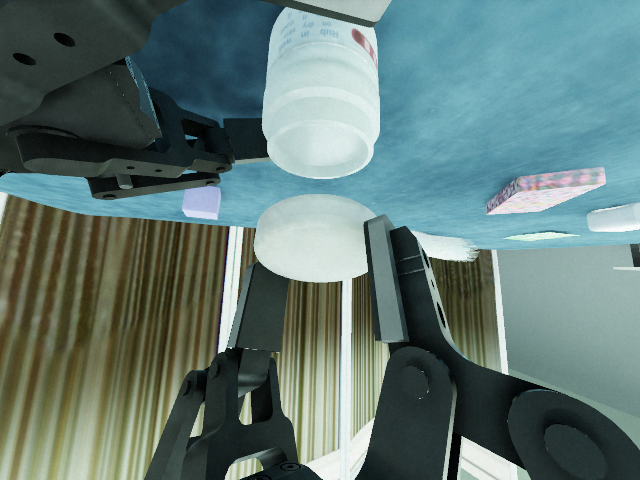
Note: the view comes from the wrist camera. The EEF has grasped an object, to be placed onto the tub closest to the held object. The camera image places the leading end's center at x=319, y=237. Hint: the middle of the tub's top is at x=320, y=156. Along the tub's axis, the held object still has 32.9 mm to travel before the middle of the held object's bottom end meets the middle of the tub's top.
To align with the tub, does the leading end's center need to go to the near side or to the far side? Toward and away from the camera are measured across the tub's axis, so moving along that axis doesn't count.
near side
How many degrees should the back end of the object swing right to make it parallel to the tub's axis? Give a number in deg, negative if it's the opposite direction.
0
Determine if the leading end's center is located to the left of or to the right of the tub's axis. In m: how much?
0.0006 m right
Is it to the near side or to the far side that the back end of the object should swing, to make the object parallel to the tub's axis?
far side
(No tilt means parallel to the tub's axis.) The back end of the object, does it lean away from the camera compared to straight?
No
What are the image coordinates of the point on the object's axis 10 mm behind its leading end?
x=318, y=256
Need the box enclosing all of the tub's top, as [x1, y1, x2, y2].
[266, 120, 372, 178]
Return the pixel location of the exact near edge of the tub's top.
x=321, y=119
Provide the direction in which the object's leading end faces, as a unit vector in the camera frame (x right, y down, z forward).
[0.02, -0.84, 0.54]
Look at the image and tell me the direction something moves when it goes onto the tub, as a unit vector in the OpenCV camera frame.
[0.03, -0.99, 0.13]
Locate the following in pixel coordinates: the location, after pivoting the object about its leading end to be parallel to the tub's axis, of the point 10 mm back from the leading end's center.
x=318, y=258
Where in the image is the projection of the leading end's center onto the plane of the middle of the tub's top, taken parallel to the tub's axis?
x=321, y=169
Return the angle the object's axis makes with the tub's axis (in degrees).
25
